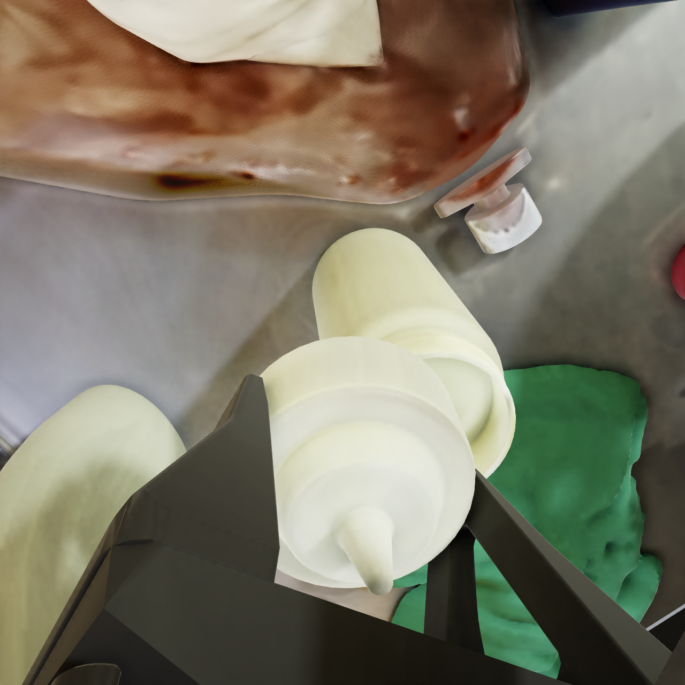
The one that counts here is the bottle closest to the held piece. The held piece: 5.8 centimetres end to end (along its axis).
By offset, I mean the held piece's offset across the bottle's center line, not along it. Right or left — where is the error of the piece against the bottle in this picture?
Left
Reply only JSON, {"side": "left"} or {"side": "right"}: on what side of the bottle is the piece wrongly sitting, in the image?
{"side": "left"}
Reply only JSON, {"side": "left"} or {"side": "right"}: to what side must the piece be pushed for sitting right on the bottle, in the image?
{"side": "right"}
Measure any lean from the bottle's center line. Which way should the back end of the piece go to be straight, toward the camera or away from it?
Toward the camera, by 3°.
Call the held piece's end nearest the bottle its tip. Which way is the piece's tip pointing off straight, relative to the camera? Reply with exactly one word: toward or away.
toward
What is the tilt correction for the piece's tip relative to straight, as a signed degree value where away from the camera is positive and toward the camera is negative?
+3°
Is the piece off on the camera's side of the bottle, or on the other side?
the camera's side
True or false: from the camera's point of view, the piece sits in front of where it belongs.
True
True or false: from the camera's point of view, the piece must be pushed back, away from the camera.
True
